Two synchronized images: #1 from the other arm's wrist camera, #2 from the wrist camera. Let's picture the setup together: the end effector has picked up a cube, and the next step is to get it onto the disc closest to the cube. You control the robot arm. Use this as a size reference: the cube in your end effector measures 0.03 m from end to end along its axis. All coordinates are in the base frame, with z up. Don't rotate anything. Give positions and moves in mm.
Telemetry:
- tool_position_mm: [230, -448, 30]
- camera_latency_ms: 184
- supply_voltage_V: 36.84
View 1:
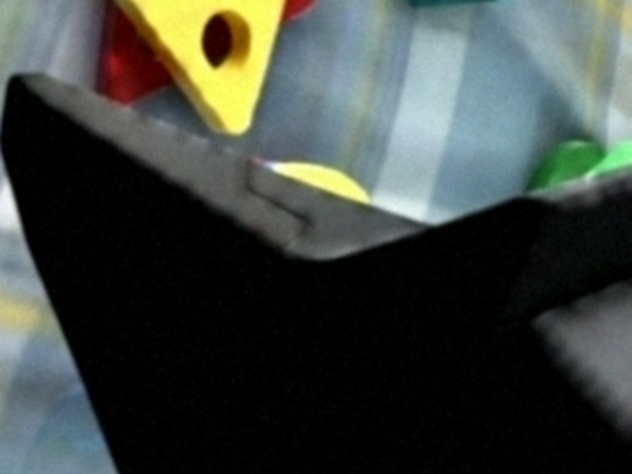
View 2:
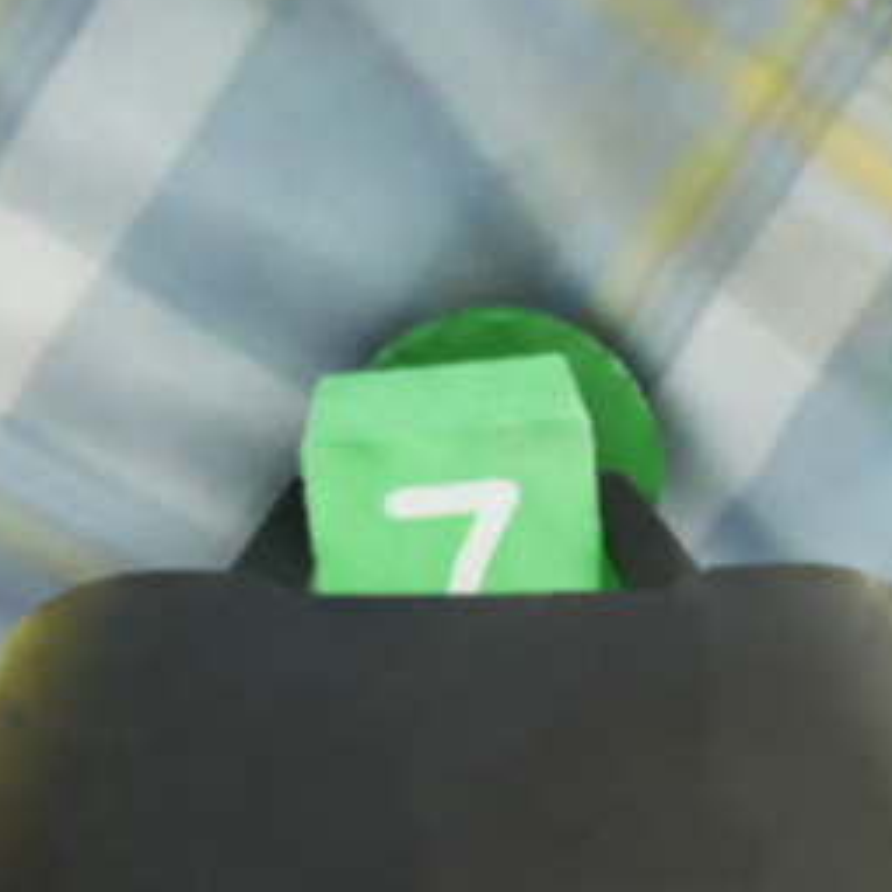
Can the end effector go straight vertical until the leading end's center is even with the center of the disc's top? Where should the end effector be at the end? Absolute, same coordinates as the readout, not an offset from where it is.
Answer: [230, -448, 18]
